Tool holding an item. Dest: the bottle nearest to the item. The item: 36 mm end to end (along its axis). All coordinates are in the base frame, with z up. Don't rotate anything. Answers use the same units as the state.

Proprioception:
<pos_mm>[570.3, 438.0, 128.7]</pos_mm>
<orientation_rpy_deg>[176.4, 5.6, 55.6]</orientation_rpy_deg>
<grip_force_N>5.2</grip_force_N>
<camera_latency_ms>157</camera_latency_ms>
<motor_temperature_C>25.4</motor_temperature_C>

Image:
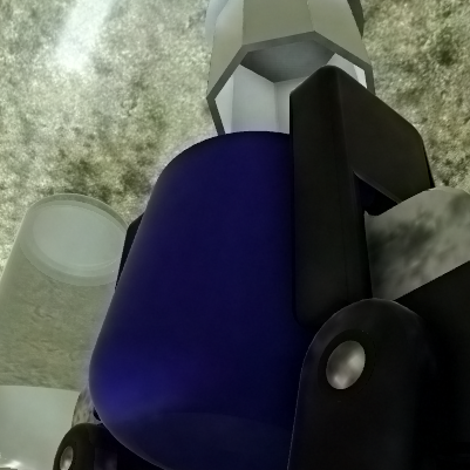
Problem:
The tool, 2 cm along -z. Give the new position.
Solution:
[570.3, 438.0, 108.7]
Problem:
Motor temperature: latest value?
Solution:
25.4 C
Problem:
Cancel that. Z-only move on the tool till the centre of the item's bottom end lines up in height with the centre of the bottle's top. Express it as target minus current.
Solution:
[0.0, 0.0, -20.8]
